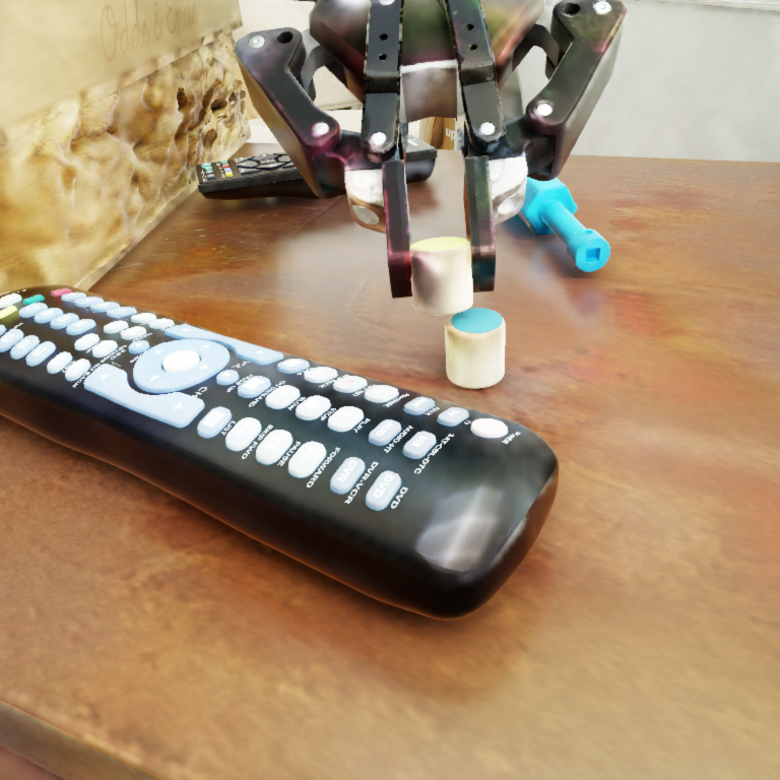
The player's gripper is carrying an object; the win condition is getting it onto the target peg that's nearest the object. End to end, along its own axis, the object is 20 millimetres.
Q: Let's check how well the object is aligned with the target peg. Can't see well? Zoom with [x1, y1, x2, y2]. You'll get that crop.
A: [350, 190, 540, 380]
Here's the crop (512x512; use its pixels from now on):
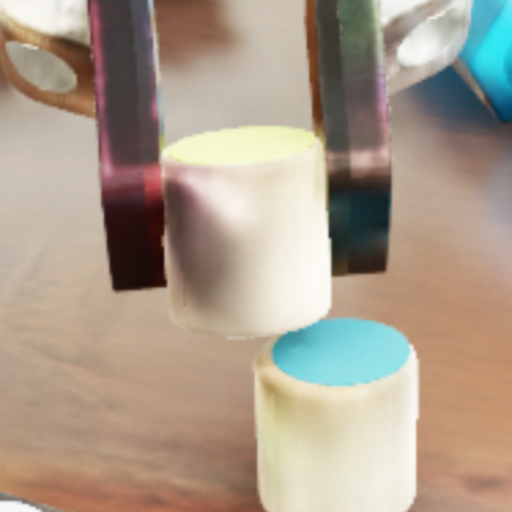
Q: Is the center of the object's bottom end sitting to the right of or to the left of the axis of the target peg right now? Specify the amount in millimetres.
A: 9.3 mm left
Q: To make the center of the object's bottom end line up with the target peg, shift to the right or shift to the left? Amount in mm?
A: 9.3 mm right
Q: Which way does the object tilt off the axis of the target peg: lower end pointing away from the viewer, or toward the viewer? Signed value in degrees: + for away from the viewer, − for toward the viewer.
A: -8
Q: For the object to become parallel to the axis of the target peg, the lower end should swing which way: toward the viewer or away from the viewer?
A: away
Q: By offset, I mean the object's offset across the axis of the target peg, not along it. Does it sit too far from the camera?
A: Yes.
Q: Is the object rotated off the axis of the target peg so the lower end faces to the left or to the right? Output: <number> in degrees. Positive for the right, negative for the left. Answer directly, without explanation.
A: 1
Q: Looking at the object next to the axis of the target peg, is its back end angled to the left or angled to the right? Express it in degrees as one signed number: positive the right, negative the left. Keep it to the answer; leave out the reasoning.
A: -1
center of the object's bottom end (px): x=250, y=313
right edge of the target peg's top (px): x=417, y=350
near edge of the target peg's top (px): x=337, y=392
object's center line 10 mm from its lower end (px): x=245, y=228
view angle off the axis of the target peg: 62°
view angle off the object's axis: 72°
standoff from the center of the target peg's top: 2.5 mm
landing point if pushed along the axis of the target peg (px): x=251, y=332
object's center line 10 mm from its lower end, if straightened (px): x=247, y=232
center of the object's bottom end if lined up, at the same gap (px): x=334, y=333
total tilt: 8°
